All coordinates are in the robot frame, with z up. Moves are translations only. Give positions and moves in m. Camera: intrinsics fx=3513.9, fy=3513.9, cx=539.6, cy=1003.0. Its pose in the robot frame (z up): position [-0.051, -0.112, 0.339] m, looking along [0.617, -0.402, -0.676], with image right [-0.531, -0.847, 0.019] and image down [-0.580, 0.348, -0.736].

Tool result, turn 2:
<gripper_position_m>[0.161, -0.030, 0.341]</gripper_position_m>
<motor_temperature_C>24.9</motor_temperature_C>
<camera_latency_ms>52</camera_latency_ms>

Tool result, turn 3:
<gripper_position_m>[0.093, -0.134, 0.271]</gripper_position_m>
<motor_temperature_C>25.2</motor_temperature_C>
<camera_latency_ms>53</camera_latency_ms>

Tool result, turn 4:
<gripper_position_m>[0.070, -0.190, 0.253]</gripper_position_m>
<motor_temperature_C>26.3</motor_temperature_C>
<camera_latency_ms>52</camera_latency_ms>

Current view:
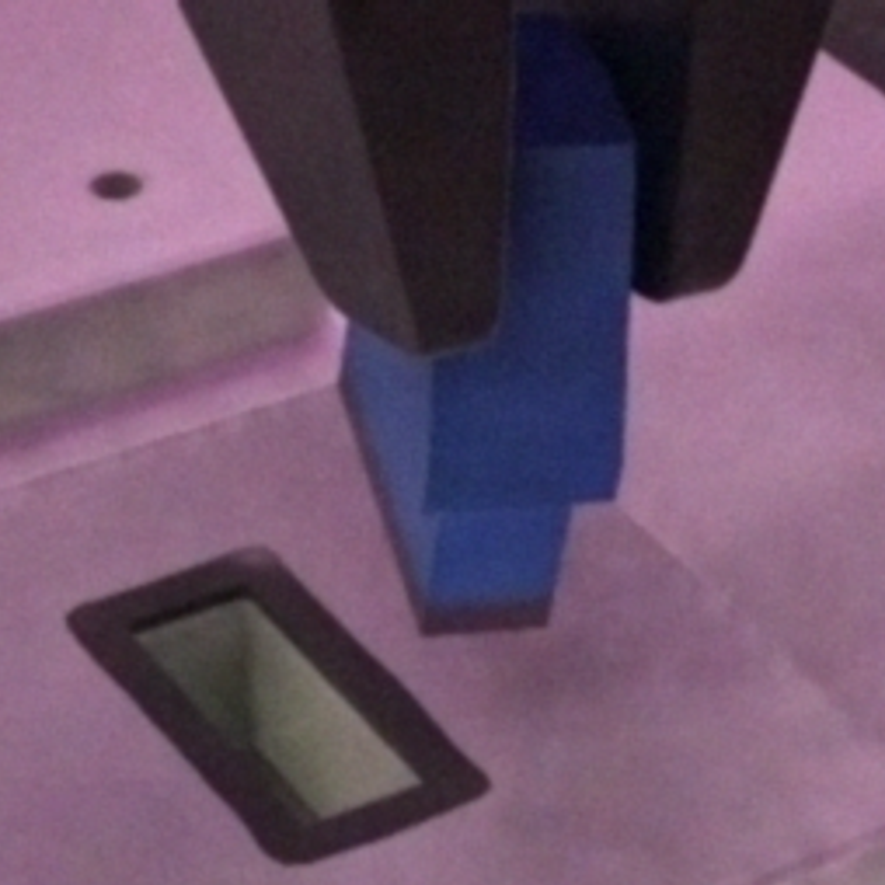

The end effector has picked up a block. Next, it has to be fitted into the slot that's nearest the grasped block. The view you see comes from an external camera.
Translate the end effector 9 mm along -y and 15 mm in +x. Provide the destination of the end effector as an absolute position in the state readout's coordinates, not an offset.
[0.085, -0.199, 0.253]
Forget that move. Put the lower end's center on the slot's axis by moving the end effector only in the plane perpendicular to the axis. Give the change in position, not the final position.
[0.000, 0.010, 0.000]
